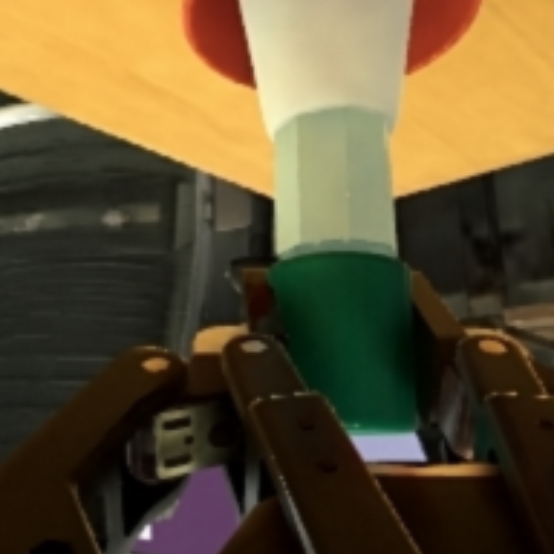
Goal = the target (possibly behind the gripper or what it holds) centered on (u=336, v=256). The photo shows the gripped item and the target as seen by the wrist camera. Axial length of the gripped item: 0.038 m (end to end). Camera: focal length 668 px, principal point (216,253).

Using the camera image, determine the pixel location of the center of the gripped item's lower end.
(337,269)
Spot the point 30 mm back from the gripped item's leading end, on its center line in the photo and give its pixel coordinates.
(340,395)
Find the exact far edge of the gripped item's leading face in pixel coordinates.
(338,287)
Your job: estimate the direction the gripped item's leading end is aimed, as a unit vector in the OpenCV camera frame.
[0.03, -0.96, 0.29]
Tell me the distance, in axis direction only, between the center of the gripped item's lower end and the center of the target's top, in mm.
2.8 mm
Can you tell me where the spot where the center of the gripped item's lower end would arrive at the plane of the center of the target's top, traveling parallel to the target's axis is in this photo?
(336,258)
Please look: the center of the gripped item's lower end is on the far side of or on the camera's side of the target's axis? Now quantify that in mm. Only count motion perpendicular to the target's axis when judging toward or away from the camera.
Unclear from this view: probably between 5.0 mm to the camera's side and 7.0 mm to the far side. I'd look again from closer, or from another side.
